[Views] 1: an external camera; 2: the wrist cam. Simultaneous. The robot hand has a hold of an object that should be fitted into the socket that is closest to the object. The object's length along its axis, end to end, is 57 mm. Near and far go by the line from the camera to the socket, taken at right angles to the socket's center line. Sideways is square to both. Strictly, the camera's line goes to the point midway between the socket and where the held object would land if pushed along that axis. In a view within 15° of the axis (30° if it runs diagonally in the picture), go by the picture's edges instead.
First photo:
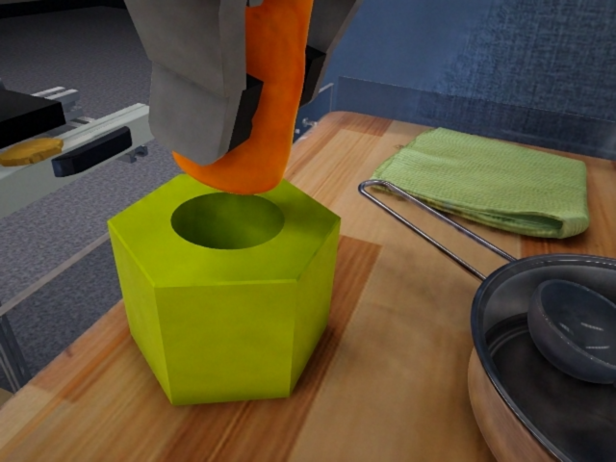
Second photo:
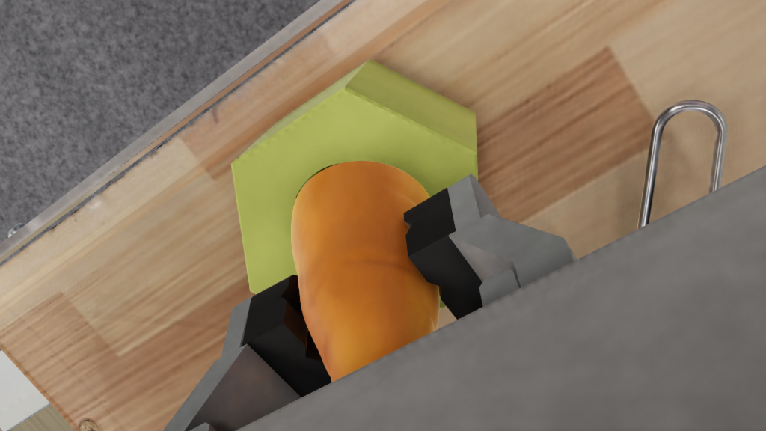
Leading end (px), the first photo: x=228, y=162
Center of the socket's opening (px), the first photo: x=228, y=218
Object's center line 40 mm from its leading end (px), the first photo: x=262, y=18
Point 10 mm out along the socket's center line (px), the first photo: x=227, y=187
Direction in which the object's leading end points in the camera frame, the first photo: [-0.30, 0.74, 0.60]
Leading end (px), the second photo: x=364, y=222
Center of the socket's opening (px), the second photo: x=357, y=226
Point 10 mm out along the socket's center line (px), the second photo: x=350, y=242
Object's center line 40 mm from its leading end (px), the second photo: x=367, y=351
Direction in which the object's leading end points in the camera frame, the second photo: [-0.04, -0.54, 0.84]
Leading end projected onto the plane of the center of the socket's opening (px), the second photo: x=372, y=201
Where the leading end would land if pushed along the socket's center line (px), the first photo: x=230, y=205
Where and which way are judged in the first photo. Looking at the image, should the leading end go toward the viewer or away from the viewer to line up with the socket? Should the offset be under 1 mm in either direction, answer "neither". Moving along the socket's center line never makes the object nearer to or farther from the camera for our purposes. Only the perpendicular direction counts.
Toward
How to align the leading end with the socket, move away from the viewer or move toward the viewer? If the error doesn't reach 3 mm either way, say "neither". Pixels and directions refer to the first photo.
Toward
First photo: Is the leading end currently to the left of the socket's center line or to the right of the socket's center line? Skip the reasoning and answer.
Right
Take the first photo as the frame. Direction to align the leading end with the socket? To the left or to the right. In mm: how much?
Left, 1 mm
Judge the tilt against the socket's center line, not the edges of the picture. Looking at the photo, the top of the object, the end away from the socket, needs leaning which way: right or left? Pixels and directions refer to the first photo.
left
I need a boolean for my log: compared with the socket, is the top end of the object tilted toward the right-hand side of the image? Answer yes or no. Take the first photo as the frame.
yes
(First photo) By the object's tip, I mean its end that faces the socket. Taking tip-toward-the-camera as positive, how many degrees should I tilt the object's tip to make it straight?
8 degrees
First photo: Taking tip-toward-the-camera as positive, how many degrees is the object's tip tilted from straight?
-8 degrees
